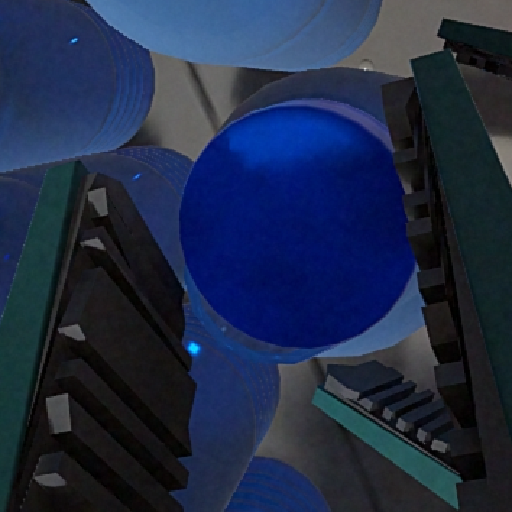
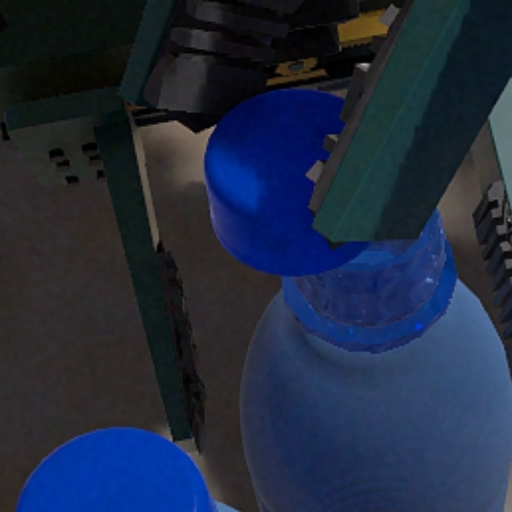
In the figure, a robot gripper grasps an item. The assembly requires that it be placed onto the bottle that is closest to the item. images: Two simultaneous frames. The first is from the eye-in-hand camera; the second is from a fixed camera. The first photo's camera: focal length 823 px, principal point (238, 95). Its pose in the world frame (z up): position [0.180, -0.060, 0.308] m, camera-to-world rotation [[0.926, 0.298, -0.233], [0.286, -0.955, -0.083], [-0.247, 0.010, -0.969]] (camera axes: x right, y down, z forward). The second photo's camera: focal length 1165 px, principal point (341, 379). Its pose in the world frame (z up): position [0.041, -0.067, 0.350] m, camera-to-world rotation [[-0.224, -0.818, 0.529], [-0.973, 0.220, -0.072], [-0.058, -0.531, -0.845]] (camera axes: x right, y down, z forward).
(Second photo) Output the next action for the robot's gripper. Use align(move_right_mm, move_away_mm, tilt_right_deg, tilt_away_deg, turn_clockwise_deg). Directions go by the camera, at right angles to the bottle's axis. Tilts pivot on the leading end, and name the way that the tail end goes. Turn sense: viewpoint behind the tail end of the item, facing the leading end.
align(10.6, -1.5, 0, 0, 0)
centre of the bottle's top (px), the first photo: (270, 274)
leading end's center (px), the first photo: (311, 211)
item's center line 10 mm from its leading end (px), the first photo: (298, 224)
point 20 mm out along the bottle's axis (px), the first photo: (231, 314)
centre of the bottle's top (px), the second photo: (364, 214)
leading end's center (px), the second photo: (299, 206)
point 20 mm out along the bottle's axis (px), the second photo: (358, 128)
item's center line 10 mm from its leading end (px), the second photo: (293, 164)
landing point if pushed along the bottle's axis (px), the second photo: (300, 213)
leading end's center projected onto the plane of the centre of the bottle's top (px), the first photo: (314, 209)
